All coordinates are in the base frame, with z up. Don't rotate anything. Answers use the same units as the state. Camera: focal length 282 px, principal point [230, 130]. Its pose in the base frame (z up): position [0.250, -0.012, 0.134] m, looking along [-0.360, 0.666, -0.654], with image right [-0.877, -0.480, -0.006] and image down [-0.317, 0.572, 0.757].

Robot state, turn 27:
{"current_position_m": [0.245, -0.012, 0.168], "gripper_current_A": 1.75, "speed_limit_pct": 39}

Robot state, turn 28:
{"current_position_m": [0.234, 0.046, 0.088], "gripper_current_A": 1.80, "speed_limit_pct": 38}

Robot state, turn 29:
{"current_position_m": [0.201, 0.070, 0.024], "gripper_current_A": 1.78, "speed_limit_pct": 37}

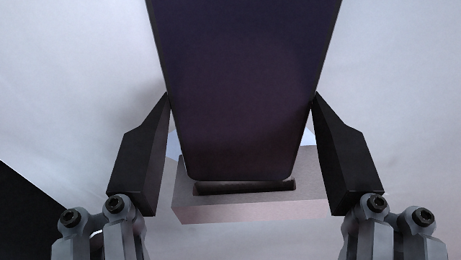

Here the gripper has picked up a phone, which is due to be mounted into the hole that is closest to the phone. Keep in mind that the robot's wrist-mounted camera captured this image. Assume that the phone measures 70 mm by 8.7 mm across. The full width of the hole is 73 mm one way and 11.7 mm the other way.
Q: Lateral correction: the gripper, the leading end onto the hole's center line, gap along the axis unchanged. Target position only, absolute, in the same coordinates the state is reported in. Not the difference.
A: [0.199, 0.069, 0.027]

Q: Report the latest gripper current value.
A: 1.78 A

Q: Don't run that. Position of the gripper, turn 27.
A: [0.245, -0.012, 0.168]

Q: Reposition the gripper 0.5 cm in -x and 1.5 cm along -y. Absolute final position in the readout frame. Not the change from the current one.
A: [0.196, 0.055, 0.024]
